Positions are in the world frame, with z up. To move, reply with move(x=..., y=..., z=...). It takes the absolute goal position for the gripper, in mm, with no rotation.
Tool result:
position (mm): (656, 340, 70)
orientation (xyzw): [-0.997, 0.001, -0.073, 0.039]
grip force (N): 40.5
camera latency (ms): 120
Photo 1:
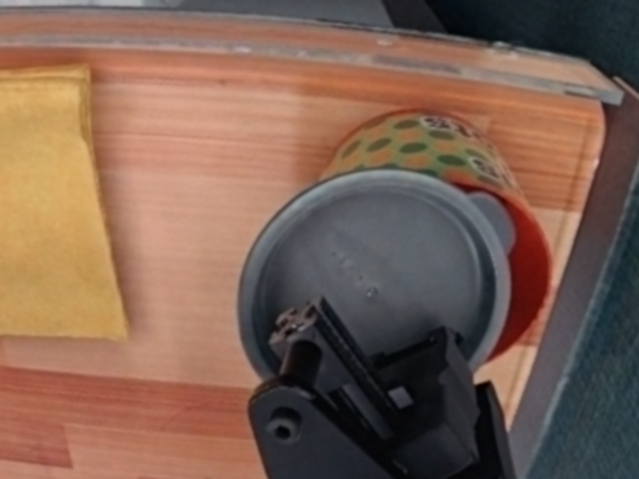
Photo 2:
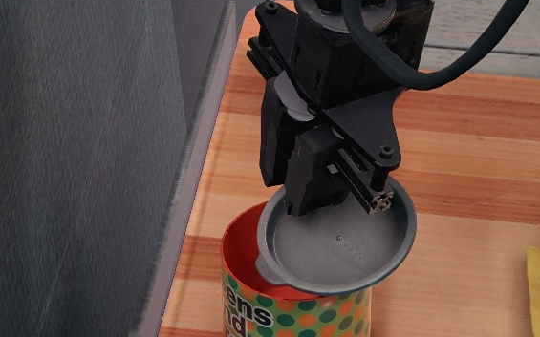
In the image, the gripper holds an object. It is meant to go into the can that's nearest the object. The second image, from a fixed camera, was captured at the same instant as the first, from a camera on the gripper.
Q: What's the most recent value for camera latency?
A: 120 ms
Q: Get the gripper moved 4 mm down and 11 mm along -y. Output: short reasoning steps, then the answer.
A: Now at (656, 340, 70)
Move by (0, -11, -4)
x: 656 + 0 = 656
y: 340 - 11 = 329
z: 70 - 4 = 66
=> move(x=656, y=329, z=66)
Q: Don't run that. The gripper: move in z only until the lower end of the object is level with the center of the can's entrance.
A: move(x=656, y=340, z=57)
